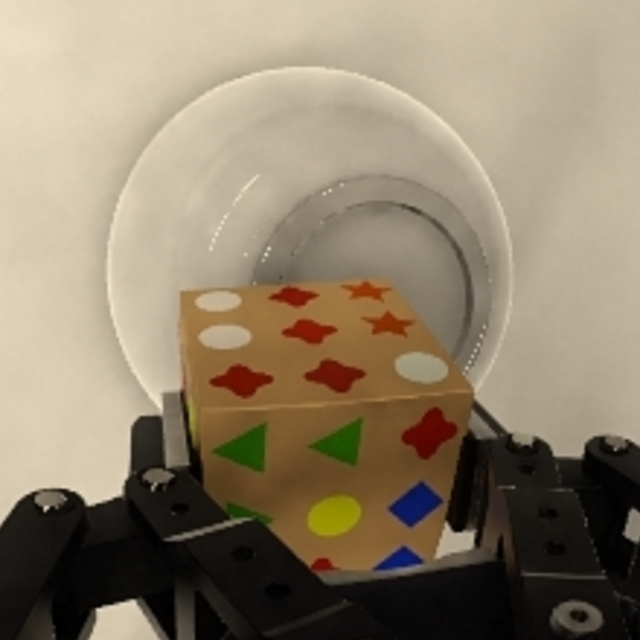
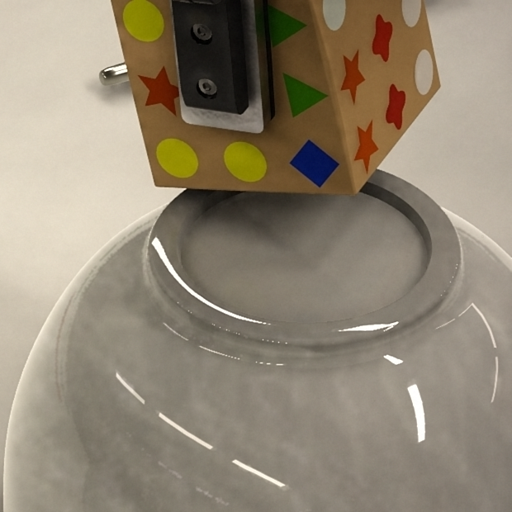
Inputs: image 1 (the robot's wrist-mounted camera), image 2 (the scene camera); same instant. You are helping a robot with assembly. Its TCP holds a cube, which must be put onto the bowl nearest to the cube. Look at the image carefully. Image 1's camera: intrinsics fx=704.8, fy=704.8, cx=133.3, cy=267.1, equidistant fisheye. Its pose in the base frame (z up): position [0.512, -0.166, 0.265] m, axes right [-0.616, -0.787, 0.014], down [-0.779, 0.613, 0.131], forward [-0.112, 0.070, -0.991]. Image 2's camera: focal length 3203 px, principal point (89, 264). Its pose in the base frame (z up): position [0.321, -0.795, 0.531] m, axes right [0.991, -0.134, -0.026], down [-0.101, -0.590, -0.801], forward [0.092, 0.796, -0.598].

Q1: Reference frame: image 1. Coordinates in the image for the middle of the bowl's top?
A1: (375, 308)
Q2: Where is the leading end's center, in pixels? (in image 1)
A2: (282, 376)
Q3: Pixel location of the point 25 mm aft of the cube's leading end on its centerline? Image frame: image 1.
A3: (302, 430)
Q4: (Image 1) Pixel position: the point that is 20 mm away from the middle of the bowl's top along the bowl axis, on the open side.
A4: (401, 322)
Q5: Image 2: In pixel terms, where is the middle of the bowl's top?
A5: (303, 254)
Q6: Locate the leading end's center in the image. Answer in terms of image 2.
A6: (300, 139)
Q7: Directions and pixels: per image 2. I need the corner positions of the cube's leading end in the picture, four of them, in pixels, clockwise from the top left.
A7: (248, 85), (443, 87), (357, 198), (155, 192)
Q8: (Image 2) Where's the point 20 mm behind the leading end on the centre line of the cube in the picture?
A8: (283, 66)
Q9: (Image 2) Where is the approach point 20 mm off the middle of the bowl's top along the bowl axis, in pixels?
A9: (304, 185)
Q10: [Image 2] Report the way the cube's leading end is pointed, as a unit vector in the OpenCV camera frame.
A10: [0.24, 0.85, 0.47]
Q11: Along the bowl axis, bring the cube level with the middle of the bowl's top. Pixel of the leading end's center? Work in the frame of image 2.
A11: (300, 174)
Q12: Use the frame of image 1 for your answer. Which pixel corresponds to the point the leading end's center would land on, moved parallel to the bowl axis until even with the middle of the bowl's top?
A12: (274, 365)
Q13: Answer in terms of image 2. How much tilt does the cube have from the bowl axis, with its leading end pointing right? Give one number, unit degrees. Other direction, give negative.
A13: 13
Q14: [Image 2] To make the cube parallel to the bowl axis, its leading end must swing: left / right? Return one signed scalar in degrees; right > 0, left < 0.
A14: -13
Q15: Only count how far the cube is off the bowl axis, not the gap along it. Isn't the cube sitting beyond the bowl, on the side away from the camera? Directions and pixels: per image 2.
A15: Yes
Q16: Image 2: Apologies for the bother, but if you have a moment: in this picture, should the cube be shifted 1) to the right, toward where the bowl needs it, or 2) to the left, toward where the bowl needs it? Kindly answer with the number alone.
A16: 1
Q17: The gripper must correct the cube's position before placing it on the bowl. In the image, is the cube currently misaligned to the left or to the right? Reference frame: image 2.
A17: To the left
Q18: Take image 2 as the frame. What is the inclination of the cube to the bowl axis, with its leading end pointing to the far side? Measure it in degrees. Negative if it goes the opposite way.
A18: -7
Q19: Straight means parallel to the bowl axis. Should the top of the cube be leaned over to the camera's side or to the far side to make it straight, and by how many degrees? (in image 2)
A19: To the camera's side, 7 degrees.
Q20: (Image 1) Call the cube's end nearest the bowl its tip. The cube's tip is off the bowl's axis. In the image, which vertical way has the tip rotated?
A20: Up
